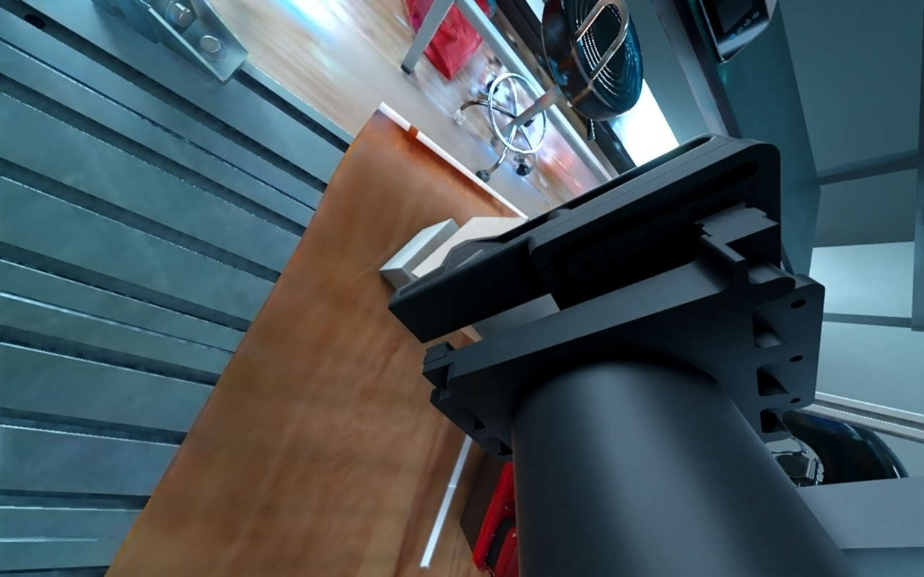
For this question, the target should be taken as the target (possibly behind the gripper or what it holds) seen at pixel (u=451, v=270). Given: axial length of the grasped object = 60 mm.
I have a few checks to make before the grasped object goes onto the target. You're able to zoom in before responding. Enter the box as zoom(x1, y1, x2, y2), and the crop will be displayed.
zoom(360, 180, 580, 400)
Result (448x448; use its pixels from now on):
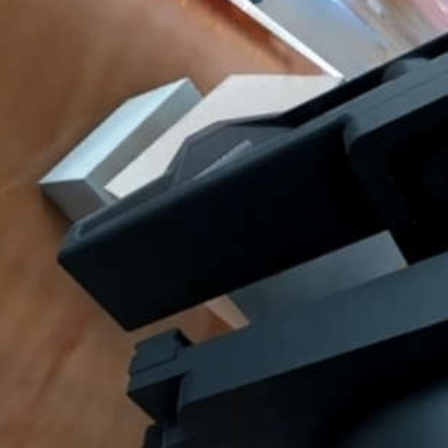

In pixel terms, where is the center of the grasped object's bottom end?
[216, 193]

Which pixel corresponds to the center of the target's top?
[185, 184]

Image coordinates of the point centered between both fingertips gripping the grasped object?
[255, 204]

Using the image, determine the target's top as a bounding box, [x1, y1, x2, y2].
[81, 76, 270, 291]

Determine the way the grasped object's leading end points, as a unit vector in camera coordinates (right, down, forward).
[-0.44, -0.23, 0.87]

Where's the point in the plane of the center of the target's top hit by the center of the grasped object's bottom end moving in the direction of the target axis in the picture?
[185, 194]

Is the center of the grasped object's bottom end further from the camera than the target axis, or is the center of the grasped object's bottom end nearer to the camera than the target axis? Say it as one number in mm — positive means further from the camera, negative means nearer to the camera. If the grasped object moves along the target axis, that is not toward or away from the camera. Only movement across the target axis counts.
-0.4

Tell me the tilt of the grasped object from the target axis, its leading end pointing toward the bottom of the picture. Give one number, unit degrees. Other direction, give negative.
-11.4

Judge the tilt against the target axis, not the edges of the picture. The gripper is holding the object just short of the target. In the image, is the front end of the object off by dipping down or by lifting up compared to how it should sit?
up

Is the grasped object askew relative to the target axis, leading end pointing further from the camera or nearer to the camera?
further

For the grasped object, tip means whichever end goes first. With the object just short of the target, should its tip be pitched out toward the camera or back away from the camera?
Out toward the camera

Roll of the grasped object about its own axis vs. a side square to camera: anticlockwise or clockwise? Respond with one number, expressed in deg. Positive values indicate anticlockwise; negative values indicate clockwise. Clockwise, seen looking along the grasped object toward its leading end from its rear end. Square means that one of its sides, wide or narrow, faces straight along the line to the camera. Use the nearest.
-27.8

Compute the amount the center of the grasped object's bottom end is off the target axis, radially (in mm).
3.9
